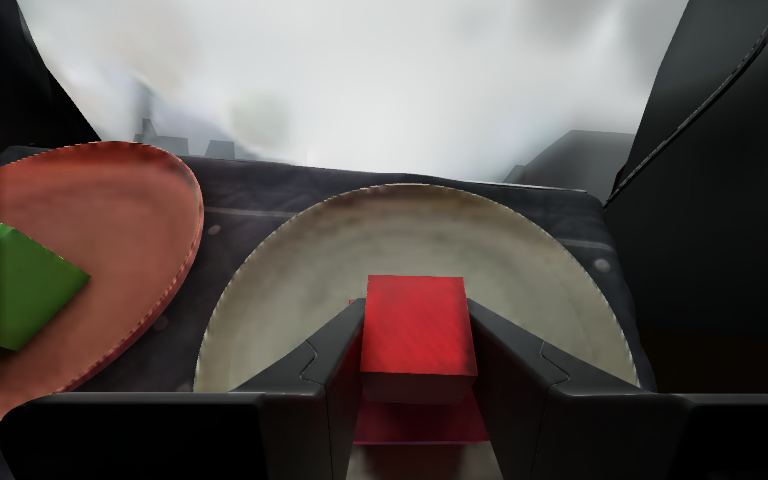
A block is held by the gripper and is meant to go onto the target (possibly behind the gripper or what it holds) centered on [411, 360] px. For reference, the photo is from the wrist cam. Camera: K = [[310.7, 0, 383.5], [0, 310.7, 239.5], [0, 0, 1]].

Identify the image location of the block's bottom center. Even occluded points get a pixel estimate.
(411, 358)

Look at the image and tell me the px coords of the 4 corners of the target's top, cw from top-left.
(348, 297), (469, 295), (493, 441), (339, 442)

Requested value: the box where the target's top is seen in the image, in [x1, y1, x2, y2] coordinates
[339, 295, 493, 442]

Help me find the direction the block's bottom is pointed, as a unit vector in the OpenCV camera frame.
[0.01, 0.66, 0.75]

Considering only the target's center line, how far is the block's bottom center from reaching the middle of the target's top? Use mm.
Can't tell exactly when looking along the axis: roughly 0 to 10 mm. A look from the side would help.

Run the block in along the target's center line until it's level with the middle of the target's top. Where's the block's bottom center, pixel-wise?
(410, 361)

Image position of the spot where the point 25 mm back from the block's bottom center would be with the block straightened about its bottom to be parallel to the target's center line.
(414, 337)

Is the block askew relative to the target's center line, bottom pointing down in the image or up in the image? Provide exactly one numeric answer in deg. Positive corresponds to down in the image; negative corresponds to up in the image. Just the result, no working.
7

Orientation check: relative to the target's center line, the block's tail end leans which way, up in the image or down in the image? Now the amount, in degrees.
up, 7°

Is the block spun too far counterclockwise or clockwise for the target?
Clockwise

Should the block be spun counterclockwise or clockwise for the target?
Counterclockwise

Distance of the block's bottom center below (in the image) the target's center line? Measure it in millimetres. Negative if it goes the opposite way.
0.3

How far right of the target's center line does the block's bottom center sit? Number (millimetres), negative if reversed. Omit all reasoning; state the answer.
-0.4

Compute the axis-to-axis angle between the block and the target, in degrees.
7°
